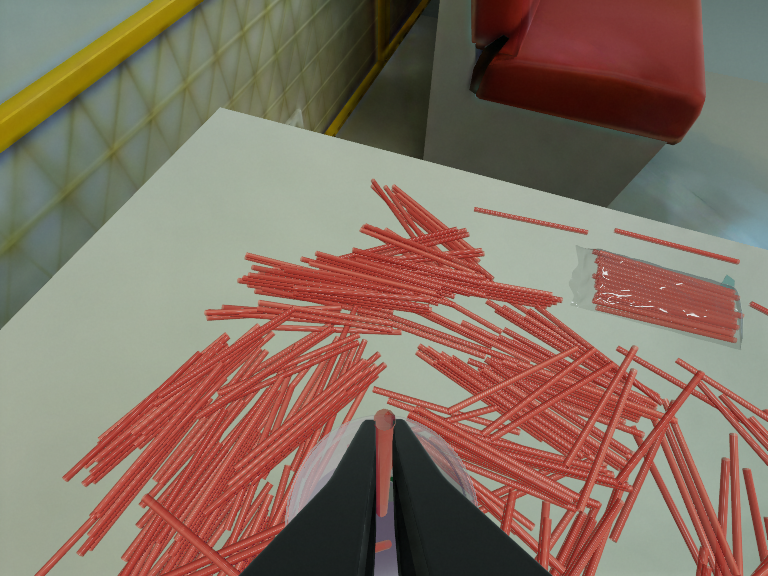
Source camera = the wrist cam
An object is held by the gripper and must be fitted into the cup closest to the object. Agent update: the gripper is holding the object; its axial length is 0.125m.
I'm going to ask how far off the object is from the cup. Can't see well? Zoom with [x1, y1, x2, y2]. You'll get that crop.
[200, 246, 530, 576]
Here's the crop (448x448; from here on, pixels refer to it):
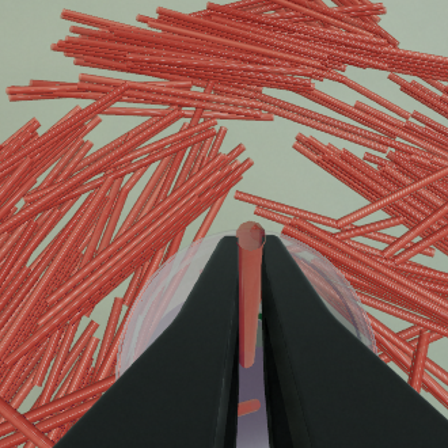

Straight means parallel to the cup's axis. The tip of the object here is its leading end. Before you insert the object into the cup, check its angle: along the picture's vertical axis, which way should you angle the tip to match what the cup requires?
Up

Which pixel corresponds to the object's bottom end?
(246,359)

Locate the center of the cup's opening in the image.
(248,359)

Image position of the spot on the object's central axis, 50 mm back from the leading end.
(247,327)

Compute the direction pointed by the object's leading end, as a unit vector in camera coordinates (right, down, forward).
[-0.01, 0.60, 0.80]

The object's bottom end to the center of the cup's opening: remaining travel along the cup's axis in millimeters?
Hard to tell from nearly end-on: roughly 0 to 22 mm. A side view would settle it.

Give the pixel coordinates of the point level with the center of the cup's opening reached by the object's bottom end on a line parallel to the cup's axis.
(246,359)
